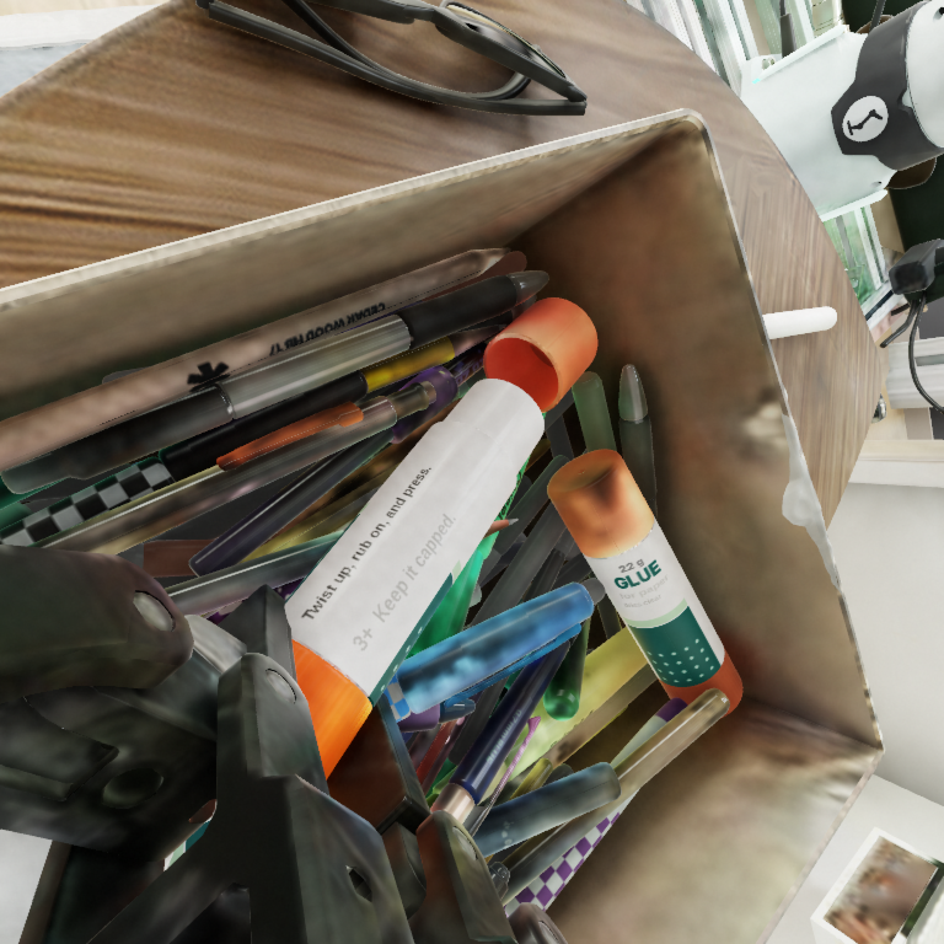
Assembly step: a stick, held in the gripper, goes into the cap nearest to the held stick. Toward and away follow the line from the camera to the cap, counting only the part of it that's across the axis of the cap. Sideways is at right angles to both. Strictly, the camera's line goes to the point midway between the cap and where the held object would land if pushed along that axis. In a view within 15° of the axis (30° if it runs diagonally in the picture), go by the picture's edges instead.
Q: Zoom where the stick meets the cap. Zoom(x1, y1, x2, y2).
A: zoom(230, 300, 630, 700)
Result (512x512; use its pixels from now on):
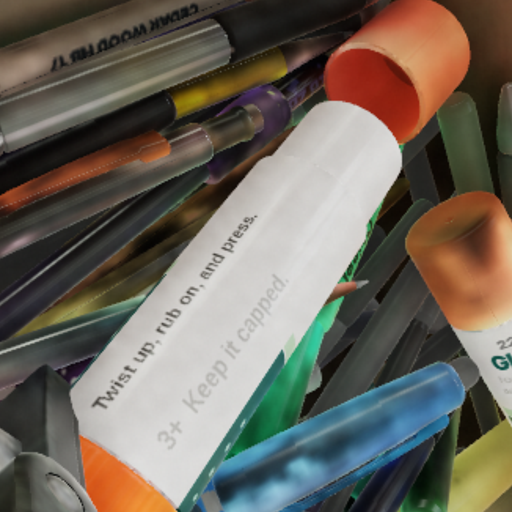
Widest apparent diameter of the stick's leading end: 109 px
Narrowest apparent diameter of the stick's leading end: 71 px
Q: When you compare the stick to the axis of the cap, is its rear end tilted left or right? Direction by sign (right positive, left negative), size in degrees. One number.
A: 5
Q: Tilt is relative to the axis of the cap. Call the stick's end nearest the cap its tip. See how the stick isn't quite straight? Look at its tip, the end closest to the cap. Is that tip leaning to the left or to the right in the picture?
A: Left
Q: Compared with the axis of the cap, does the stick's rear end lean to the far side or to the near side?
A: Far side
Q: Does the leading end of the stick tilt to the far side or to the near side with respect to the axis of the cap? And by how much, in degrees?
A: Near side, 2°
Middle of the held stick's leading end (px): [351, 146]
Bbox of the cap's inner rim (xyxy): [327, 47, 420, 142]
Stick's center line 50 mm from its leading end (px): [221, 324]
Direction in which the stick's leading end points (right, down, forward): [0.49, -0.68, 0.54]
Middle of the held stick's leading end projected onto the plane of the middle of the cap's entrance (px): [385, 110]
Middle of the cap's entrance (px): [372, 97]
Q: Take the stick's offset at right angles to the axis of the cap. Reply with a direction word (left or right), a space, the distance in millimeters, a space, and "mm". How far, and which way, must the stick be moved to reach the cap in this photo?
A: left 4 mm
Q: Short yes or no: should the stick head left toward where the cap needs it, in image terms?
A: Yes
